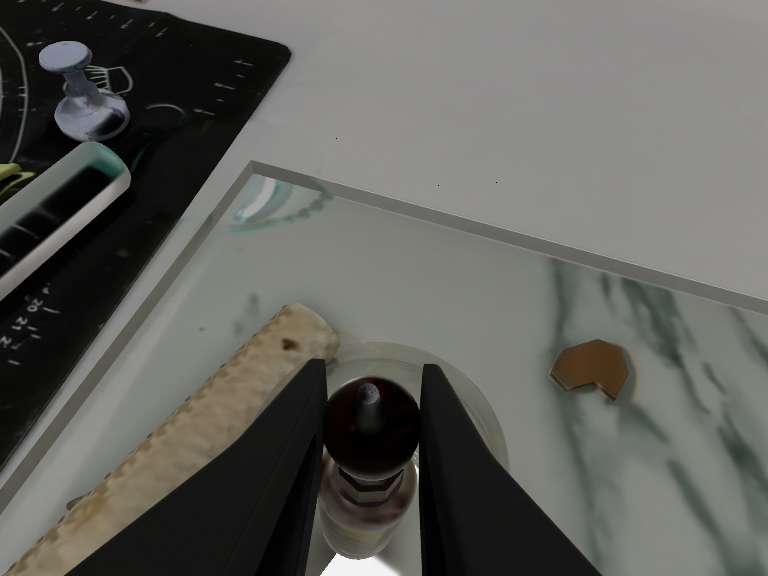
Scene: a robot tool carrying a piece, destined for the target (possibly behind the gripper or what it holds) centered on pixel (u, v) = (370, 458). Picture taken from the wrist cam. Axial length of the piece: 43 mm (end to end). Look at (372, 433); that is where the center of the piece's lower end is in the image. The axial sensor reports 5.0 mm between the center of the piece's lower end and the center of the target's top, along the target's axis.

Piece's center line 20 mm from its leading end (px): (370, 418)
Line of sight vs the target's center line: 16°
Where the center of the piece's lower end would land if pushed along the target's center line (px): (371, 440)

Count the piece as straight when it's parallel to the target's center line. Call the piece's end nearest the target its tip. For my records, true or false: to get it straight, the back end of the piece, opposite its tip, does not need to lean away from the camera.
False

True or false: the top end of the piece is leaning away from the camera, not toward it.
False

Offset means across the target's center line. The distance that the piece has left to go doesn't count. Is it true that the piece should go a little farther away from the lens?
No

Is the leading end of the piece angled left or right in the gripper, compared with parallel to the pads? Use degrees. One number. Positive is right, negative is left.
0

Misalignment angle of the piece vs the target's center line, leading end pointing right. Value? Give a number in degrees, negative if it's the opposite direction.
+2

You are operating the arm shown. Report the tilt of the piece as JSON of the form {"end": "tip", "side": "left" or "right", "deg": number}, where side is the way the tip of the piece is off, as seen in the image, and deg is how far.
{"end": "tip", "side": "right", "deg": 2}
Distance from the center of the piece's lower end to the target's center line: 4.0 mm
